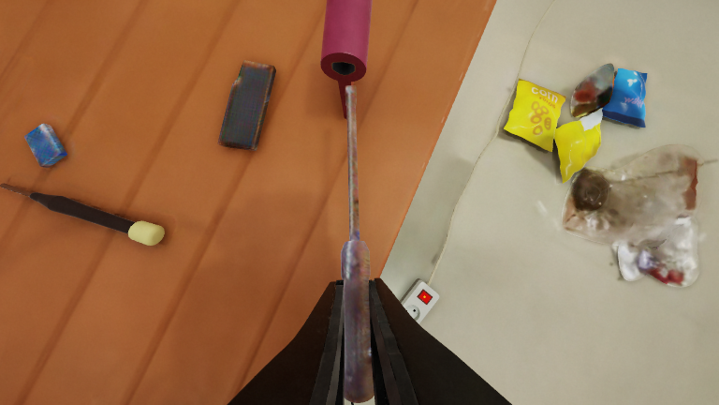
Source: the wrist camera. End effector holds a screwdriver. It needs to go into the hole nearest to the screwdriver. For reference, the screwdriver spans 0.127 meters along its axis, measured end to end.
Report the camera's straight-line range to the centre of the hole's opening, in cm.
12.9 cm
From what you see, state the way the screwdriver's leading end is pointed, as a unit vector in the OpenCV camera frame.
[-0.03, -0.97, 0.24]
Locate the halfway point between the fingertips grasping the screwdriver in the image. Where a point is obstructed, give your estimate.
(355,293)
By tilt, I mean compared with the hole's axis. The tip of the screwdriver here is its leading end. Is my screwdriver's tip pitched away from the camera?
Yes.
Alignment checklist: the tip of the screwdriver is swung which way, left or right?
left
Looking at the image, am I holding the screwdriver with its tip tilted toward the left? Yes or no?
Yes
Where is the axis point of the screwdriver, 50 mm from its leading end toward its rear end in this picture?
(353,187)
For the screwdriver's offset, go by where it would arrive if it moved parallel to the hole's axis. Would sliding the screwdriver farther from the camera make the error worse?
Yes
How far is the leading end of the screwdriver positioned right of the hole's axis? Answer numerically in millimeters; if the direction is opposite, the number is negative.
4.1
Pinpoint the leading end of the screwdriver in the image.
(350,86)
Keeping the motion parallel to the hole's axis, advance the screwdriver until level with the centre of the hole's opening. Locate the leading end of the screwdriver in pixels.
(351,73)
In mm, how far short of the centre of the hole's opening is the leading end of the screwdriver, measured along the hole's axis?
6.8 mm
